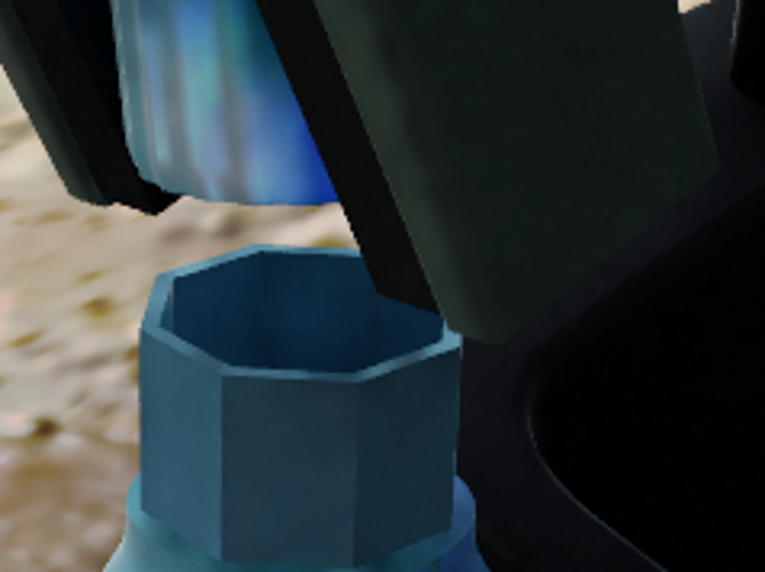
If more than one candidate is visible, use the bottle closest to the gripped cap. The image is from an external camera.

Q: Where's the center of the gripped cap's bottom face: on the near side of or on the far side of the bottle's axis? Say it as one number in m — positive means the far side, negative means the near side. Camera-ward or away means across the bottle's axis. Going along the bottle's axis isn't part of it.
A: -0.0101

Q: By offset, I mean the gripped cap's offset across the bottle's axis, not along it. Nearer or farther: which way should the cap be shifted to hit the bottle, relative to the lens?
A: Farther

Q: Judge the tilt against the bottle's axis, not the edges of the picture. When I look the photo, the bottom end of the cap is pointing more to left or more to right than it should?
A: right

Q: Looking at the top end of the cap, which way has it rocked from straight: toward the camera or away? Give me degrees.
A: Away from the camera, 5°

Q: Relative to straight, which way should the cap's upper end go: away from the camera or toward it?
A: Its upper end should go toward the camera.
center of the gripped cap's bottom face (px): (348, 137)
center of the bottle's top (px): (304, 309)
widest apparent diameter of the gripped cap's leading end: 440 px
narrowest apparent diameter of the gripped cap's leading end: 124 px
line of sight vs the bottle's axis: 65 degrees
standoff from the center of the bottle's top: 0.0185 m
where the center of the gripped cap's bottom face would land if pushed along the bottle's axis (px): (341, 366)
